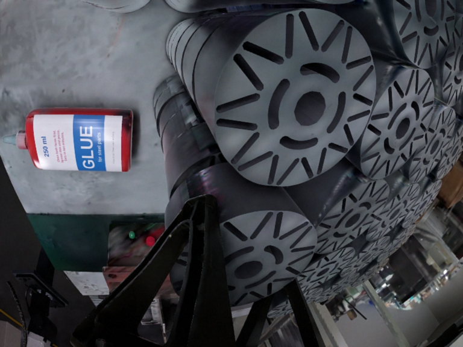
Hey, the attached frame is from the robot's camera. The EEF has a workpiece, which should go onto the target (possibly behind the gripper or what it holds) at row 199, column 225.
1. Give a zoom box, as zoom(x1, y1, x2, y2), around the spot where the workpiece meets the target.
zoom(100, 70, 340, 310)
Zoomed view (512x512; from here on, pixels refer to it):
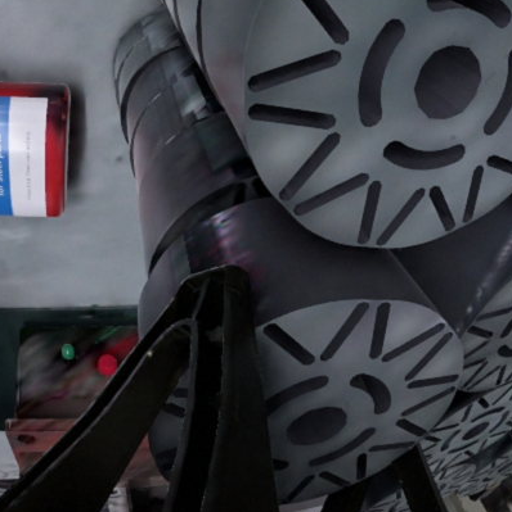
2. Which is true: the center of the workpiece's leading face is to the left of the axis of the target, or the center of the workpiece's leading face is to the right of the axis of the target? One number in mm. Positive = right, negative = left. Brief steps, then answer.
Leading end at (271, 313), target at (267, 275)
Gap along the axis ≈ 17.7 mm
Pushed straight on, it lands at (255, 272)
Its miss has a component of 10.3 px left
Scale that way ≈ 3.23 px/mm
Offset = 10.3 / 3.23 = 3.2 mm
=> -3.2
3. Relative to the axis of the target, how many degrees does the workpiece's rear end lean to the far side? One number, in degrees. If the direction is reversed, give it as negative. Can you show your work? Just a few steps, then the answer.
If it were straight, the workpiece would be seen about 50° from end-on
It's seen about 44° from end-on
Its rear end leans 50 - 44 = 6° to the near side, so its leading end points to the far side
=> -6
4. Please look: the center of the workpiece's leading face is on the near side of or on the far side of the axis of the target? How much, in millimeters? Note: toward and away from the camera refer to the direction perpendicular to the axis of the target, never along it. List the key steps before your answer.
Leading end at (271, 313), target at (267, 275)
Gap along the axis ≈ 17.7 mm
Pushed straight on, it lands at (255, 272)
Its miss has a component of 6.8 px to the near side
Scale that way ≈ 2.25 px/mm
Offset = 6.8 / 2.25 = 3.0 mm
=> Near side, 3.0 mm
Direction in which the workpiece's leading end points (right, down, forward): [-0.27, -0.49, 0.83]
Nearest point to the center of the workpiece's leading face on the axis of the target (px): (284, 315)
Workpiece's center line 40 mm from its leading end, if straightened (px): (320, 433)
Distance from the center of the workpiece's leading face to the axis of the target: 4.4 mm
